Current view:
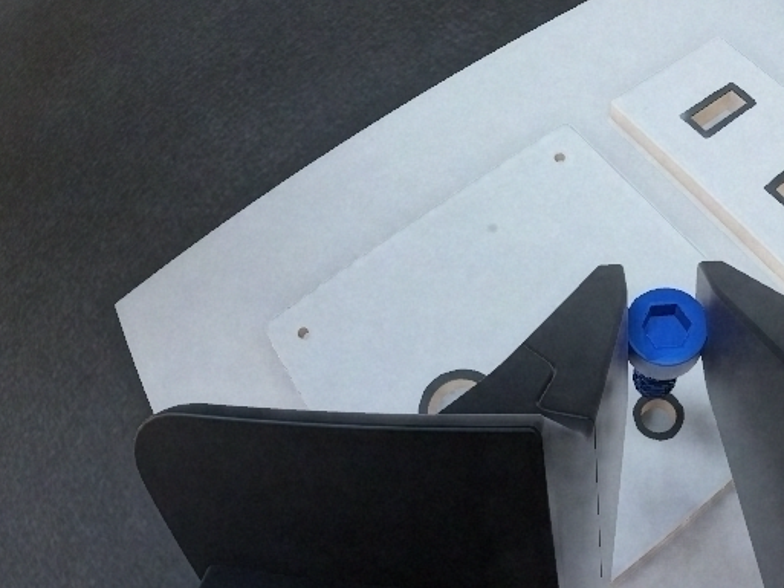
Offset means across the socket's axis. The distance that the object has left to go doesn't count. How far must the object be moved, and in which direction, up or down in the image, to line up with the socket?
2.5 mm up
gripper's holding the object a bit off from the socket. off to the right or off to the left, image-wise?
to the left
